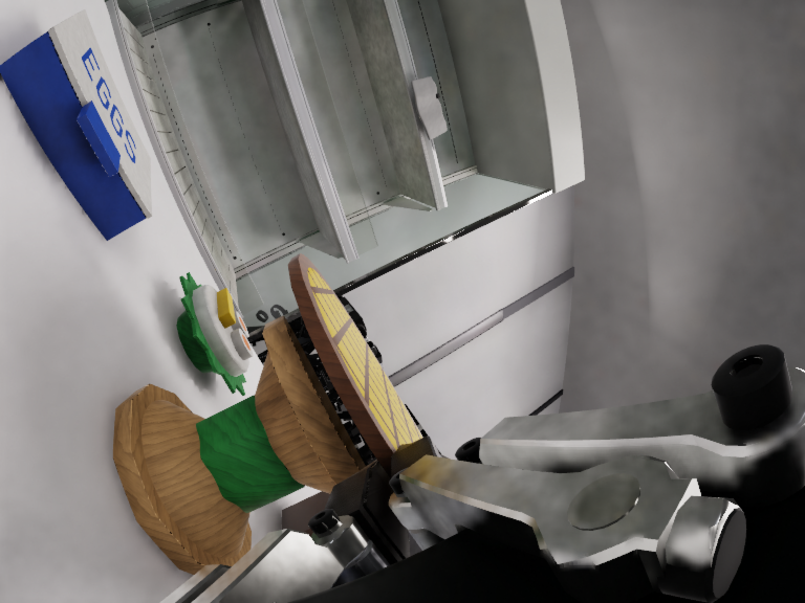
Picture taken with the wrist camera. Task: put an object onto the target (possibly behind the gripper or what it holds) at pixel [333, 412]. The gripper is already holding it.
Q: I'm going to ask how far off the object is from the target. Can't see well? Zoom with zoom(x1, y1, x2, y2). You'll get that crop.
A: zoom(110, 120, 580, 590)
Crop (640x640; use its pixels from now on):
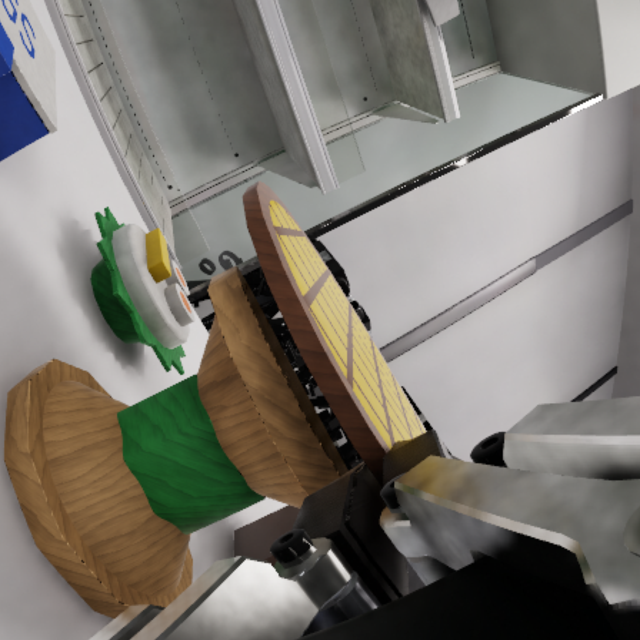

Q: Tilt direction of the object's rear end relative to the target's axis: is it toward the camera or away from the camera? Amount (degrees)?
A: toward, 11°

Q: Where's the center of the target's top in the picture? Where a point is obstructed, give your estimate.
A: [303, 397]

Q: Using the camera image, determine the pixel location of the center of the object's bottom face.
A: [366, 383]

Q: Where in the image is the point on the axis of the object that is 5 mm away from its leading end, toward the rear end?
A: [378, 376]

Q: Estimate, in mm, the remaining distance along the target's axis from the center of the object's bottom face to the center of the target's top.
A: 22.1 mm

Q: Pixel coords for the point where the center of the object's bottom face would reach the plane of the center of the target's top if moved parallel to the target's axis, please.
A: [313, 411]

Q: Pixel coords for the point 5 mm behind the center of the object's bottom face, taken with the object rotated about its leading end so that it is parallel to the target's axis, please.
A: [379, 376]
